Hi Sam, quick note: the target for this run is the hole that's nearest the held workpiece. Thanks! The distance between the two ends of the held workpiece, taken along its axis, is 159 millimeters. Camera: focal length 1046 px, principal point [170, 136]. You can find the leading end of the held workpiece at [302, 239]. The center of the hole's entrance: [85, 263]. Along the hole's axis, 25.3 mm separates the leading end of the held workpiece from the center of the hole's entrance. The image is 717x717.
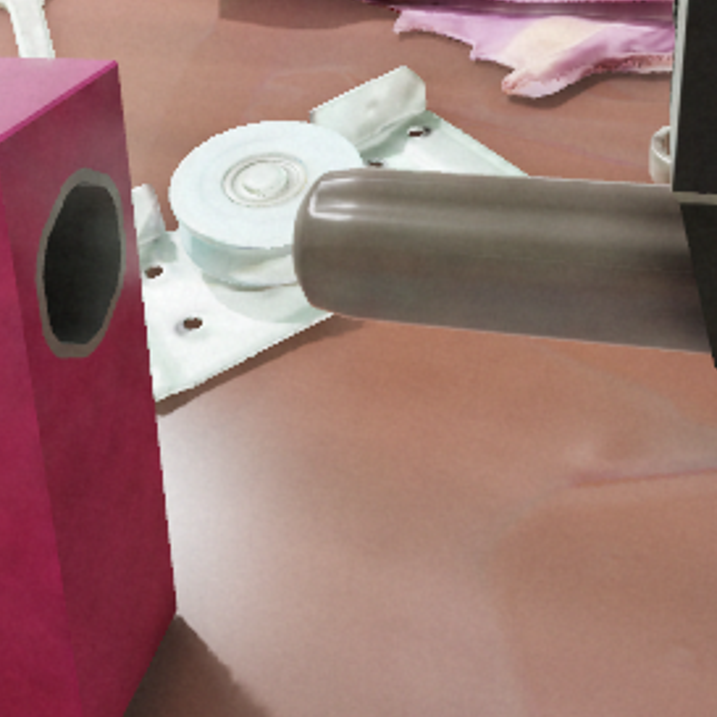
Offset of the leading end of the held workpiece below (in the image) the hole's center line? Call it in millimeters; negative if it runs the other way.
-6.1
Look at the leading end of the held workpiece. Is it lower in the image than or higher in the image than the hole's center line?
Higher
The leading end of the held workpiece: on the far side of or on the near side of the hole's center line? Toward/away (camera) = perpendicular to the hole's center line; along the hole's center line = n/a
Far side
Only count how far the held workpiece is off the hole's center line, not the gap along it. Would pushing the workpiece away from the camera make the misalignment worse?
Yes
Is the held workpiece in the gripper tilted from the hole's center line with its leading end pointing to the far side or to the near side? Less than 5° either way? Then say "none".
none
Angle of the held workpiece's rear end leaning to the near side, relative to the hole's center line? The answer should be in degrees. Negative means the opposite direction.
+1
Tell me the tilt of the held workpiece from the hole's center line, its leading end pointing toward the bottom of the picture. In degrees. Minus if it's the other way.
+1
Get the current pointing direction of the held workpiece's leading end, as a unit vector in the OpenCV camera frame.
[-0.92, -0.04, 0.40]
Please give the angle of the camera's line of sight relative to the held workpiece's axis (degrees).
74
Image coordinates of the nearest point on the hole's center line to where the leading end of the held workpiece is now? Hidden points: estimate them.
[268, 284]
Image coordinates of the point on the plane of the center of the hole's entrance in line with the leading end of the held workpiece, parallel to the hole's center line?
[132, 223]
